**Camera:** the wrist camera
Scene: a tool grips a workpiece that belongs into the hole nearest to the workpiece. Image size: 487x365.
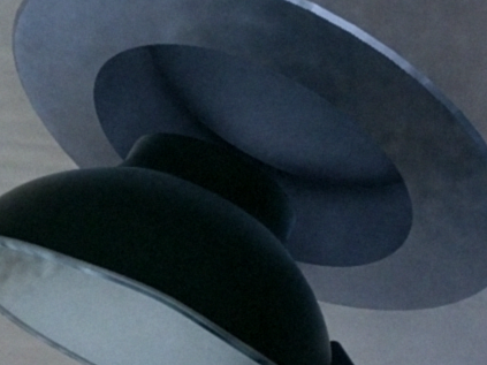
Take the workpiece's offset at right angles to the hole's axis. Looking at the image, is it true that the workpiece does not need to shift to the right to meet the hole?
No

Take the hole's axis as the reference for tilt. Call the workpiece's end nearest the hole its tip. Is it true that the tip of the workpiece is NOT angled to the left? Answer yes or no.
no

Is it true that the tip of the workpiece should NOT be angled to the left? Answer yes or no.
yes

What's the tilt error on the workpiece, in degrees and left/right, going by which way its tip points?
2° left

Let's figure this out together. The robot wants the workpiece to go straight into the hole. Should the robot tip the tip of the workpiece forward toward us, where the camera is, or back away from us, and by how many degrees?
Back away from us, 3 degrees.

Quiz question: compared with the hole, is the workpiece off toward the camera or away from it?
Away from it
